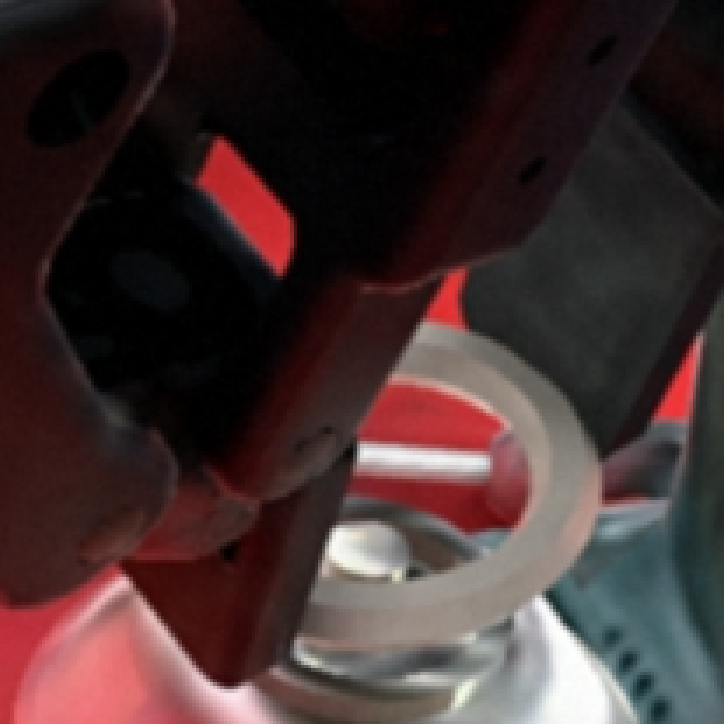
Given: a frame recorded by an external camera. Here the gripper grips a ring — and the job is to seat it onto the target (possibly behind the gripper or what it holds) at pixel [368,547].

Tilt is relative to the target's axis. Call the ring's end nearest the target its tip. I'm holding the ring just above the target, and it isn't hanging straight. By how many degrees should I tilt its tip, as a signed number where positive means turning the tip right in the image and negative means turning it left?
-6.6°

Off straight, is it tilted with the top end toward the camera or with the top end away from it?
Top toward

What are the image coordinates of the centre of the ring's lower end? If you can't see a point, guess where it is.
x=374, y=497

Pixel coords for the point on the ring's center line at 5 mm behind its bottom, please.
x=374, y=458

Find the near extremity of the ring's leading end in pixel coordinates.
x=348, y=658

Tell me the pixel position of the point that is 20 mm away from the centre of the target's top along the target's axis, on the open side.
x=399, y=374

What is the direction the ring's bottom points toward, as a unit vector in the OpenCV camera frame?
[0.06, 0.63, 0.77]

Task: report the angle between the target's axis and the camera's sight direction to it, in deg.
50.7

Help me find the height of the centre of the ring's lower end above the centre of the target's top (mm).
5.8

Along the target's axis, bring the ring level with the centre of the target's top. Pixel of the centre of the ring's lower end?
x=365, y=545
